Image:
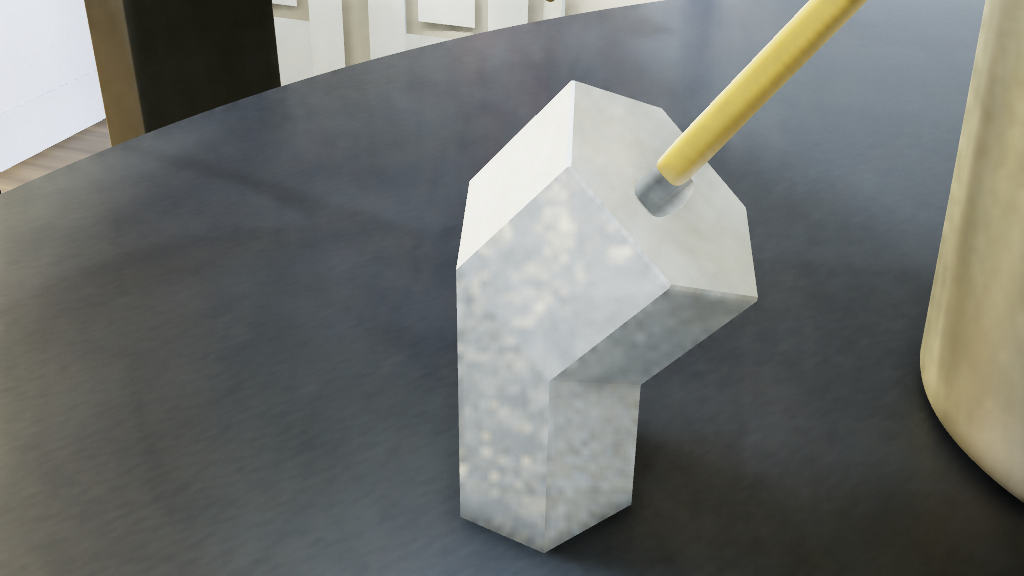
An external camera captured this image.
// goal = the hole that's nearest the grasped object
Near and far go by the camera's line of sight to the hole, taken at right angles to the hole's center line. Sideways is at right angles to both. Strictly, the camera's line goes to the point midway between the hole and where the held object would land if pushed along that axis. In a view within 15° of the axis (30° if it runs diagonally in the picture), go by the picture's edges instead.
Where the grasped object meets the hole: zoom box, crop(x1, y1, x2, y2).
crop(570, 0, 940, 370)
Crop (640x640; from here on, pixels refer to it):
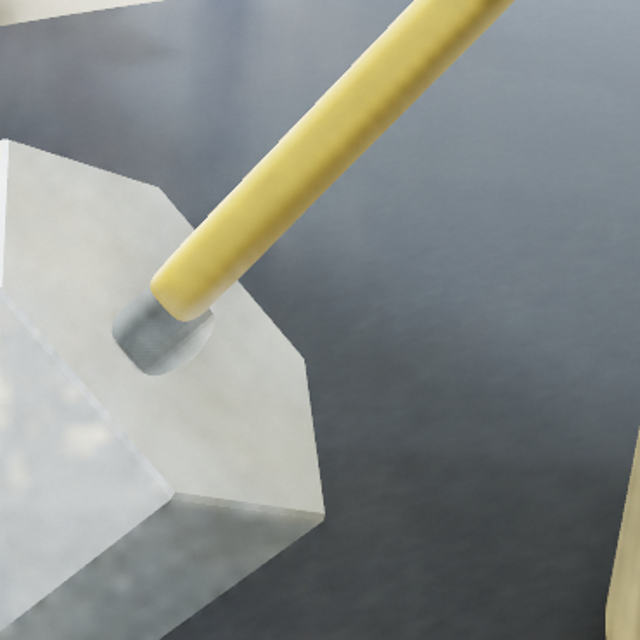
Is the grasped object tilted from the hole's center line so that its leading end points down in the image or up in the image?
down
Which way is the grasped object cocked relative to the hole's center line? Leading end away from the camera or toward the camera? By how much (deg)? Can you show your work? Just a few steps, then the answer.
Leading end at (183, 289)
30 mm back along its center line: (404, 77)
If it were straight, that would be at (418, 88)
The difference has a component of 2.4 px toward the camera
At about 3.19 px/mm, that's 2.4 / 3.19 = 0.8 mm
Its back end leans asin(0.8 / 30) = 2° that way, so its leading end points away from the camera
Answer: away, 2°
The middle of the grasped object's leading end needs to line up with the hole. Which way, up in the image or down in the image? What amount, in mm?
down, 1.6 mm
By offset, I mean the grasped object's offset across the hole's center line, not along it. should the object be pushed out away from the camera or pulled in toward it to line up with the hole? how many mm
pushed out away from the camera, 0.7 mm
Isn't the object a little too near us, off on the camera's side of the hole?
Yes
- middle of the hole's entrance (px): (166, 326)
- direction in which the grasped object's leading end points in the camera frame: [-0.58, 0.57, 0.58]
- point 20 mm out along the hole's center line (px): (314, 200)
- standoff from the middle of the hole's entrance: 4.2 mm
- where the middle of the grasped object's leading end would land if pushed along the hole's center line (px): (153, 315)
